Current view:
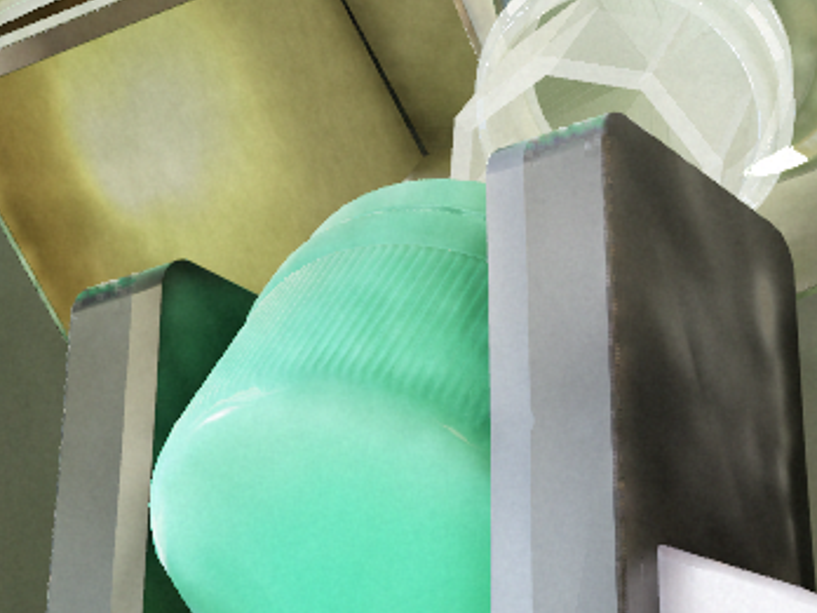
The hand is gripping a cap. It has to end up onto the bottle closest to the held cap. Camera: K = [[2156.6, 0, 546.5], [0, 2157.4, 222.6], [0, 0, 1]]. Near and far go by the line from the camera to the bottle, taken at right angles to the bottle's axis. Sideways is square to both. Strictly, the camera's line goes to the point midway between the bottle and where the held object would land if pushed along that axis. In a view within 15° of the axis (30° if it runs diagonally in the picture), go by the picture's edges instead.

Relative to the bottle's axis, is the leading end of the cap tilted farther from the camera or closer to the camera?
closer
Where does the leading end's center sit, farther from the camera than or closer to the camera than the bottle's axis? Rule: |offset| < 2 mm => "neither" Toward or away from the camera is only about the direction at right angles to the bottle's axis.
neither
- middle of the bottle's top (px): (580, 192)
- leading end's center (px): (484, 356)
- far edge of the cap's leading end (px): (406, 485)
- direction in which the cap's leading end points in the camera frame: [0.29, -0.53, 0.80]
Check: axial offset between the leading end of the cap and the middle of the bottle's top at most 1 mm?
no
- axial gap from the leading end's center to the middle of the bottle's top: 27.9 mm
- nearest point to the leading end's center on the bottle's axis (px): (484, 354)
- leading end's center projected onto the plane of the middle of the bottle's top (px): (579, 194)
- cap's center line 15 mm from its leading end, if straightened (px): (415, 473)
